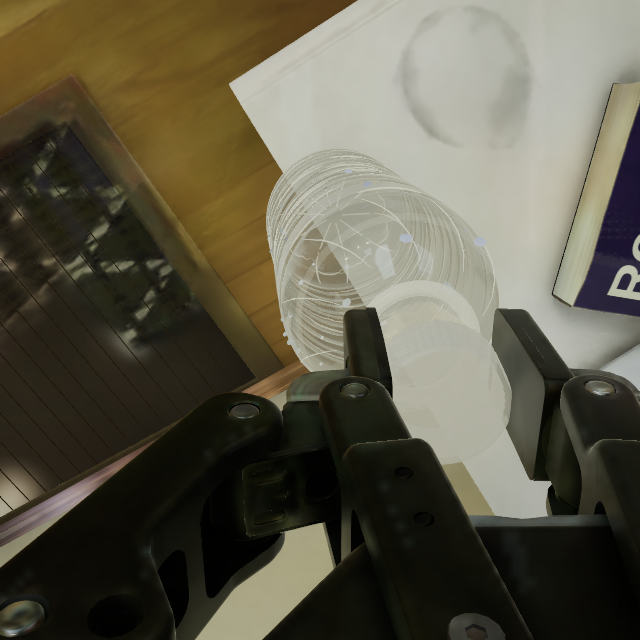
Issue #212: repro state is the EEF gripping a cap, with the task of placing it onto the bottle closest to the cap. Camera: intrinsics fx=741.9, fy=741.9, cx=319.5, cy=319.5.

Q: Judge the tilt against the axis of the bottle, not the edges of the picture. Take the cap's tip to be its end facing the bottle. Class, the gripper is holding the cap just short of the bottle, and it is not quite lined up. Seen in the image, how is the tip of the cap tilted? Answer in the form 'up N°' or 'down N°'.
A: up 4°
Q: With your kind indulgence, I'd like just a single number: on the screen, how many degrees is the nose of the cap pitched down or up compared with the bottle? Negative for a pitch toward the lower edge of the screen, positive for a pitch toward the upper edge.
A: +4°
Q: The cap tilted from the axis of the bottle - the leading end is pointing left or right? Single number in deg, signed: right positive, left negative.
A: 6
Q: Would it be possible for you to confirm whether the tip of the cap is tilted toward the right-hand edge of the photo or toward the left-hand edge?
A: It is tilted toward the right-hand edge.
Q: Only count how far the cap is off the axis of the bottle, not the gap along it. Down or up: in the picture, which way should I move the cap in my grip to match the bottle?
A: up
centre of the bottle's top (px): (429, 363)
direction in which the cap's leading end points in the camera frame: [0.00, -0.39, 0.92]
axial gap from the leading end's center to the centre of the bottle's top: 5 mm
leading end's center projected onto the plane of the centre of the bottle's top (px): (430, 371)
